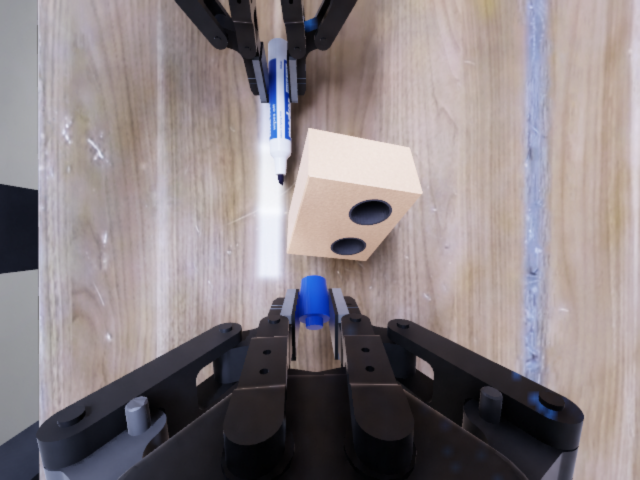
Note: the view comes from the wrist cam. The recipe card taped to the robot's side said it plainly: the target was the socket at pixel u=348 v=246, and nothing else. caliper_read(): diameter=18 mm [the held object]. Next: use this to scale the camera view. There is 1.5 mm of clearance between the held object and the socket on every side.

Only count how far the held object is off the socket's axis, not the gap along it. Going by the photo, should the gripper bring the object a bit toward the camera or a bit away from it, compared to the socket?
A bit away from the camera, 6 mm.
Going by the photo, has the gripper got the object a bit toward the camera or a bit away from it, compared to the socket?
A bit toward the camera, 6 mm.
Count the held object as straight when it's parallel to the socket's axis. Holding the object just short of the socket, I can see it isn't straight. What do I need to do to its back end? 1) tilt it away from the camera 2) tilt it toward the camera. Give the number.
1
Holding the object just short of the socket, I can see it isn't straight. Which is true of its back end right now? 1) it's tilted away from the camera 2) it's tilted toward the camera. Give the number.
2
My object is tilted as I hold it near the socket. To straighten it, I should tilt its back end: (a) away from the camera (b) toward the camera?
a
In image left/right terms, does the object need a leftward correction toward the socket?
No
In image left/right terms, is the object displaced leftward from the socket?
Yes
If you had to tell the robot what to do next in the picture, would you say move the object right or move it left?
I'd say move it right.
